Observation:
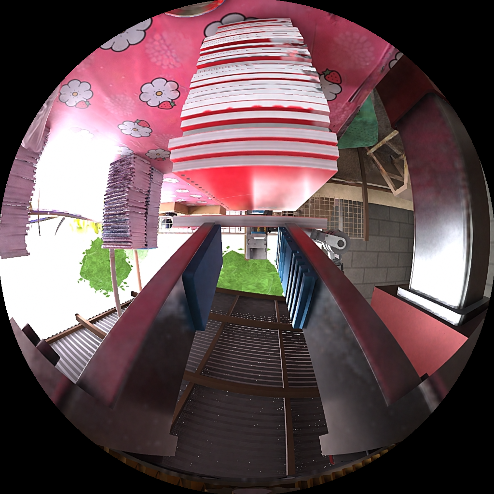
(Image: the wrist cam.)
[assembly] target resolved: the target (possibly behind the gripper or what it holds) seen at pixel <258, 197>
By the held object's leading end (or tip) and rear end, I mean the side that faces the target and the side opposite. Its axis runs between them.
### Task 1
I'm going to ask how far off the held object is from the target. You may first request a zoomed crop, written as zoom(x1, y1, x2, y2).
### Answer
zoom(110, 90, 390, 370)
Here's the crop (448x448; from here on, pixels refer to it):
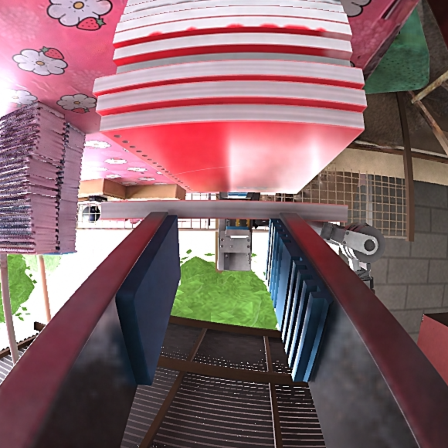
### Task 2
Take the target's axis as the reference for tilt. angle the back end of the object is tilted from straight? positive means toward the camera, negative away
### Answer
-6°
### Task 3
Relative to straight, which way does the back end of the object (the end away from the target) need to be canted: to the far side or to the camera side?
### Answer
Camera side
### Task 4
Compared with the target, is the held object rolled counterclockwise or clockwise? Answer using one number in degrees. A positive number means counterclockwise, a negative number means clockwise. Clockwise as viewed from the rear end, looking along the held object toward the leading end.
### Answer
-7
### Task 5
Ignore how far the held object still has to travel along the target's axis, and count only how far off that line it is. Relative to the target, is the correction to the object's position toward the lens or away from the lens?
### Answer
Toward the lens
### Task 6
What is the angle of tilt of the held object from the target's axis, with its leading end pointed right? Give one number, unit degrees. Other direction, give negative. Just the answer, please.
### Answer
-1
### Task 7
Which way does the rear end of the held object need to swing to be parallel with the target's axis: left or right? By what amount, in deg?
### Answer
1° left
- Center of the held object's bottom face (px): (222, 203)
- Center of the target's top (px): (238, 172)
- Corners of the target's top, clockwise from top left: (97, 132), (366, 129), (296, 193), (188, 192)
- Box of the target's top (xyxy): [97, 129, 366, 193]
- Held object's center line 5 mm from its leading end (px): (222, 212)
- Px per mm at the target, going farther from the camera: 0.4
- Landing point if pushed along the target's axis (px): (223, 176)
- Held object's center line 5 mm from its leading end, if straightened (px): (222, 212)
